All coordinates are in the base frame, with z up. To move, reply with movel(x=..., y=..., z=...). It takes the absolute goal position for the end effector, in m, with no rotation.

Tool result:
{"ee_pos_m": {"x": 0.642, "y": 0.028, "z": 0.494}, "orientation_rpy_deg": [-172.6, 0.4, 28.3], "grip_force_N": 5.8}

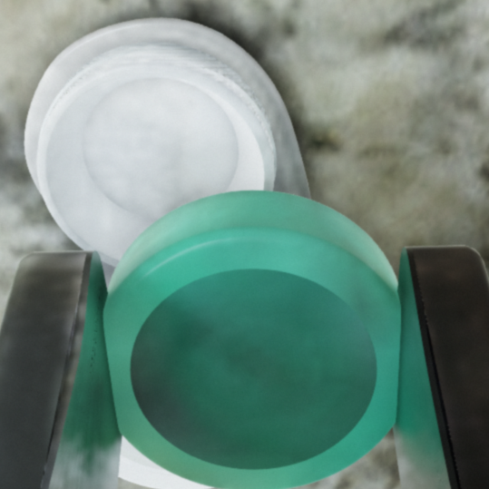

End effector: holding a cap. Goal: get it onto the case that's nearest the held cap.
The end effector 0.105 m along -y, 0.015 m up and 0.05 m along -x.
movel(x=0.592, y=-0.077, z=0.509)
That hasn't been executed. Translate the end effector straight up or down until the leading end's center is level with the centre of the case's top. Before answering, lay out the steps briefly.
Now at {"x": 0.642, "y": 0.028, "z": 0.494}
Move by {"x": 0.000, "y": 0.000, "z": -0.016}
x: 0.642 + 0.000 = 0.642
y: 0.028 + 0.000 = 0.028
z: 0.494 - 0.016 = 0.478
=> movel(x=0.642, y=0.028, z=0.478)
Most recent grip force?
5.8 N
